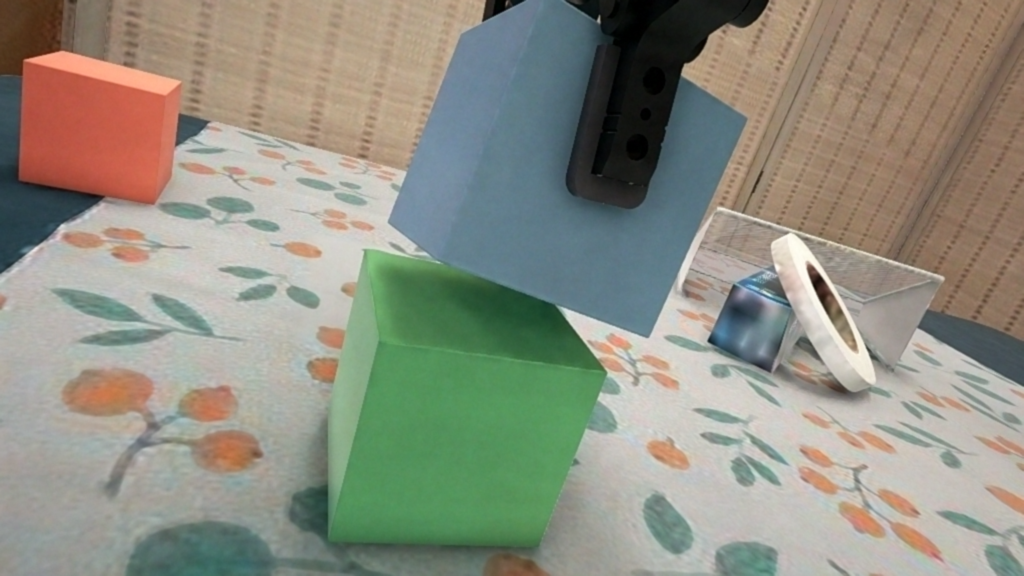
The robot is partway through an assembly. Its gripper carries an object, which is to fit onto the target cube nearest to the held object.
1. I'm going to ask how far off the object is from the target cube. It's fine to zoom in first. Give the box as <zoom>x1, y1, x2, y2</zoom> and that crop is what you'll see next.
<zoom>230, 0, 780, 550</zoom>
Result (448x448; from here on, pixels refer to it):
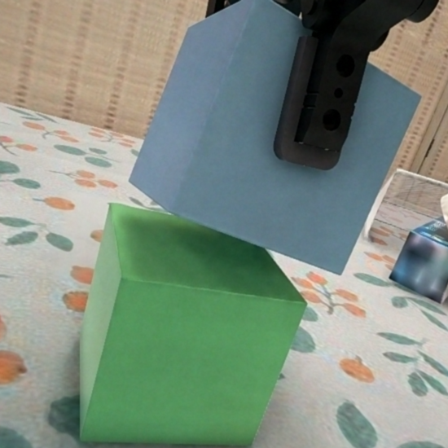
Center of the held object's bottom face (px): (225, 225)
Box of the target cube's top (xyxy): [109, 201, 310, 303]
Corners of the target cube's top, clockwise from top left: (109, 201), (251, 229), (310, 303), (120, 276)
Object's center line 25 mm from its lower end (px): (250, 166)
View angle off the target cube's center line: 69°
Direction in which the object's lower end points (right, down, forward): [-0.38, 0.92, 0.09]
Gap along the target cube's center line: 13.3 mm
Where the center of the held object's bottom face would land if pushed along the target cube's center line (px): (216, 254)
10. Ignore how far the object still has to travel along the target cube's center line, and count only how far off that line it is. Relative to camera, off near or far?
Near
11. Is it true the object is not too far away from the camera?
Yes
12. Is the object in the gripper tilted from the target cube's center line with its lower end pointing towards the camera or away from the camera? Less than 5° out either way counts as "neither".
Towards
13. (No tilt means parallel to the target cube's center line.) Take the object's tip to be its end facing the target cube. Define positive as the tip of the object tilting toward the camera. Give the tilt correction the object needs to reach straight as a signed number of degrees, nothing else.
-14
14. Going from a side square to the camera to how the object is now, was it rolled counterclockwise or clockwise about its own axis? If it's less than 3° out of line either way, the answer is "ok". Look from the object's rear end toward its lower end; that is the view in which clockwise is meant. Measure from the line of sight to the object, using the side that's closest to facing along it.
Counterclockwise
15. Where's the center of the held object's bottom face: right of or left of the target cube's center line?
Right
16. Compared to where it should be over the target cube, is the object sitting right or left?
right
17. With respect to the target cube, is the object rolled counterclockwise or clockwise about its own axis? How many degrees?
2° counterclockwise
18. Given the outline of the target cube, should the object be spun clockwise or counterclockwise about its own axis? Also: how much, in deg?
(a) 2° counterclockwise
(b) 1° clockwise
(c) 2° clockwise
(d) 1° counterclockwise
c
